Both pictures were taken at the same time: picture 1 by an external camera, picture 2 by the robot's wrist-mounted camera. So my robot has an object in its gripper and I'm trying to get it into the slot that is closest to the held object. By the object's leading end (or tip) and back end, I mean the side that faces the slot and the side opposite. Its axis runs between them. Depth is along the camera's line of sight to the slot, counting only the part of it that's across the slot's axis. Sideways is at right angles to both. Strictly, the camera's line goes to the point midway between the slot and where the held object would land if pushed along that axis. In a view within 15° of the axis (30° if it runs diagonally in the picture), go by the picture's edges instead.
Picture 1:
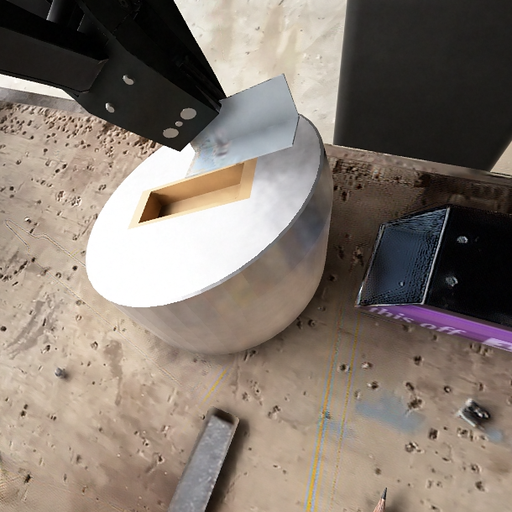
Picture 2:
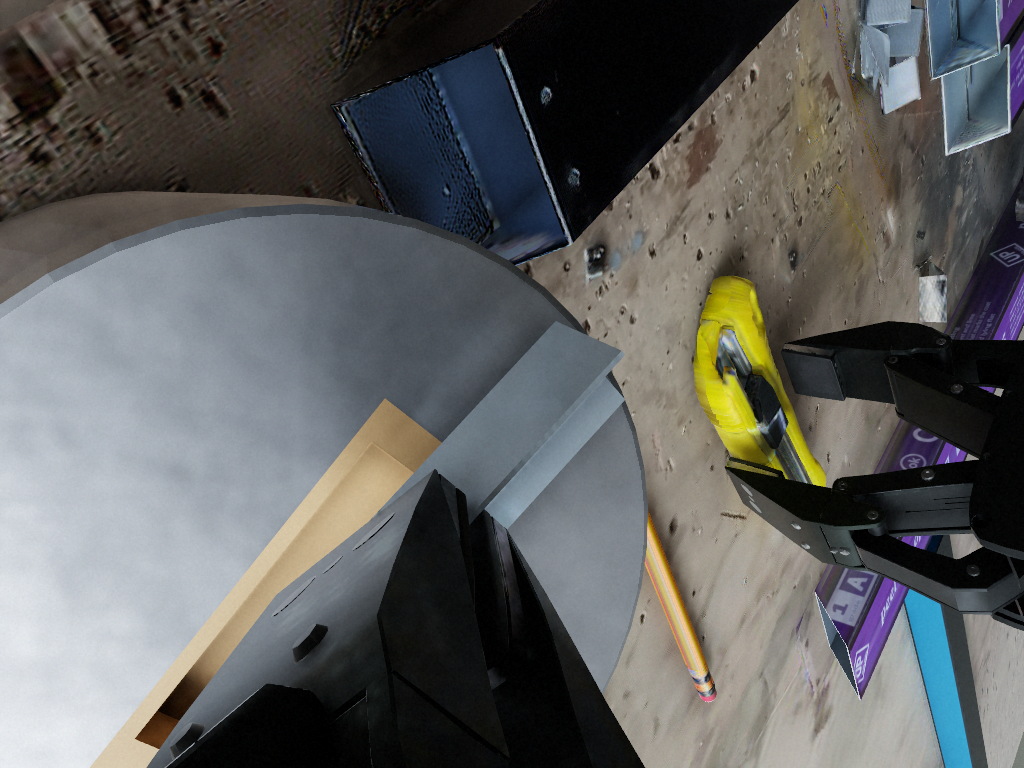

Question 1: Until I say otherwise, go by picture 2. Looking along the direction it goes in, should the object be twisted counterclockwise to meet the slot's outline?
Yes.

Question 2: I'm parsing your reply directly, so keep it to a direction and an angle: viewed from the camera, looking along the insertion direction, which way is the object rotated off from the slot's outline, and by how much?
clockwise 4°

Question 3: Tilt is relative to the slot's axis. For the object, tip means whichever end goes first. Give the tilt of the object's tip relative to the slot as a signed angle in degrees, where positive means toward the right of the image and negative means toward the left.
+2°

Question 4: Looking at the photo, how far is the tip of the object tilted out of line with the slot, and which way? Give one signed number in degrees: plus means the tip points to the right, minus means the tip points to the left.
2°

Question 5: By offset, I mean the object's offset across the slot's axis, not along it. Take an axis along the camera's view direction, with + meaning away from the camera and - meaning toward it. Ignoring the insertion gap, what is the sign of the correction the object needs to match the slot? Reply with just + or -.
+

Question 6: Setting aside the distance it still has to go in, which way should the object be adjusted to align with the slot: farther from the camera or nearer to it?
Farther

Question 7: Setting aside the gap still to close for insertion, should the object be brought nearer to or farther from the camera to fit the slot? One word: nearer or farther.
farther

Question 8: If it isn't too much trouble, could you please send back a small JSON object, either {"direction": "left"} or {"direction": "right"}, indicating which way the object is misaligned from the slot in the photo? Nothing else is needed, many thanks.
{"direction": "right"}

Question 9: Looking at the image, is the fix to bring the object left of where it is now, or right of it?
The fix is to bring it left.

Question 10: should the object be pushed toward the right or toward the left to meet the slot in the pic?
toward the left
